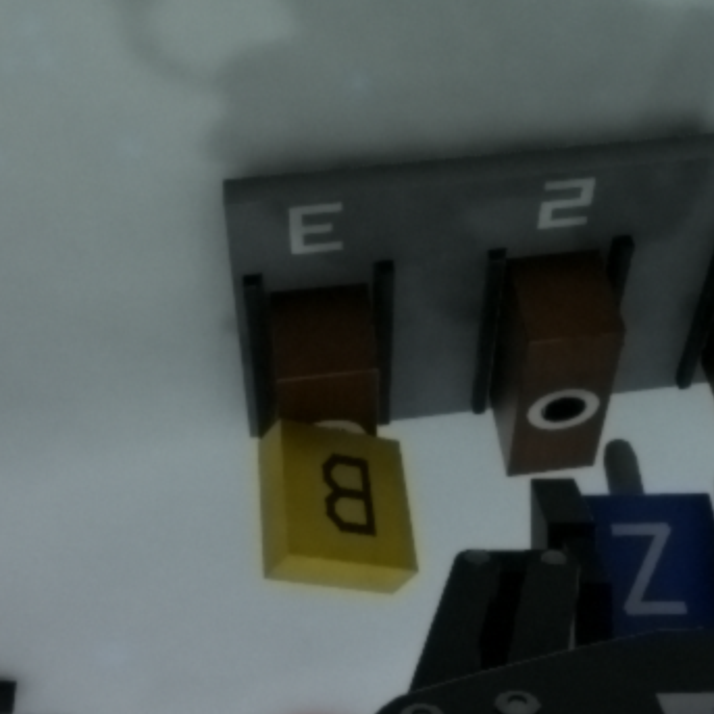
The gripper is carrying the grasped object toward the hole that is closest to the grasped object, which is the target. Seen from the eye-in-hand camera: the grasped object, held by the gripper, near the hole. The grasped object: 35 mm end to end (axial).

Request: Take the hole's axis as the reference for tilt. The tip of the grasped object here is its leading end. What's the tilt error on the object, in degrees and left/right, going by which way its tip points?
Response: 6° right
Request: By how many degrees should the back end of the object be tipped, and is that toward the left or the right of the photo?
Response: 6°, toward the right.
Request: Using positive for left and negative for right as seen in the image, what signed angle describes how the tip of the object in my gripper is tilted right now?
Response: -6°
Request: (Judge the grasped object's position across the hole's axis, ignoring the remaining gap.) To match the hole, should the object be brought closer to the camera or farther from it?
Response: Farther
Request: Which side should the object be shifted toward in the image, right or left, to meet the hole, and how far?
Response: Left, 8 mm
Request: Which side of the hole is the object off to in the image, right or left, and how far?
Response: Right, 8 mm
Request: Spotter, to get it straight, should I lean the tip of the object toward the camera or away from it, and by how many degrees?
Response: Toward the camera, 3°
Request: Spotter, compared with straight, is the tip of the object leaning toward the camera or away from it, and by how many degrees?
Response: Away from the camera, 3°
